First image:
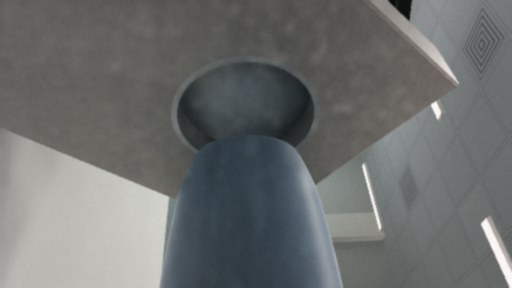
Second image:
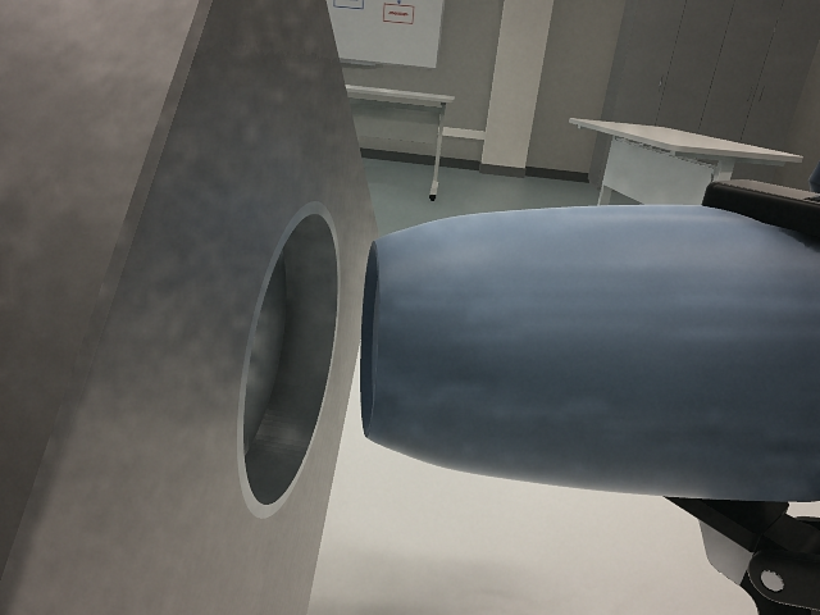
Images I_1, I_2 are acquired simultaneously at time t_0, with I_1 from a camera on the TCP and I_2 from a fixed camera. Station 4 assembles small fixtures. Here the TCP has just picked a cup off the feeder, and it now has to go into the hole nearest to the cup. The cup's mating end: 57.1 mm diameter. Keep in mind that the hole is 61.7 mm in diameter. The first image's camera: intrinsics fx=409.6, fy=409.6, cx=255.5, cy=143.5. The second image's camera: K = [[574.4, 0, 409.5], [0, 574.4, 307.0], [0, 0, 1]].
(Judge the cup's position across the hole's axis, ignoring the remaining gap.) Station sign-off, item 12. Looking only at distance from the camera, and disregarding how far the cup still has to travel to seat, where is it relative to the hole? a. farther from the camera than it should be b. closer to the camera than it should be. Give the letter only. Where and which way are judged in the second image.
a

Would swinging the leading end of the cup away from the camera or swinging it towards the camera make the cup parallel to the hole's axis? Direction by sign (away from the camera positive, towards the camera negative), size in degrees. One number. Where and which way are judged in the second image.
14

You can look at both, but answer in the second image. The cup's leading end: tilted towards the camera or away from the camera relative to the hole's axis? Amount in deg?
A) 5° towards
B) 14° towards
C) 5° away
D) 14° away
B

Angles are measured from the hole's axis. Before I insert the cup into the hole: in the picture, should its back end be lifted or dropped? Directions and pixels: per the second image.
Dropped

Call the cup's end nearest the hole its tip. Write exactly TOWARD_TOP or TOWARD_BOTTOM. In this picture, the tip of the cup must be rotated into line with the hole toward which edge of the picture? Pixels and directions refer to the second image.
TOWARD_TOP
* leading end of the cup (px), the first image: (246, 159)
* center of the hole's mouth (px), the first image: (246, 119)
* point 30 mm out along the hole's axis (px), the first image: (248, 169)
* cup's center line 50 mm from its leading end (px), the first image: (250, 271)
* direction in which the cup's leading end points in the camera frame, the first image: [-0.04, -0.88, 0.48]
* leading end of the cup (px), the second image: (367, 338)
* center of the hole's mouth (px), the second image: (300, 356)
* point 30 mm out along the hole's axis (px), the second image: (437, 377)
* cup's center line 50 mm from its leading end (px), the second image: (565, 345)
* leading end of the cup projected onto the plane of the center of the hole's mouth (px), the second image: (319, 330)
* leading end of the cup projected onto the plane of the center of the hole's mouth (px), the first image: (246, 141)
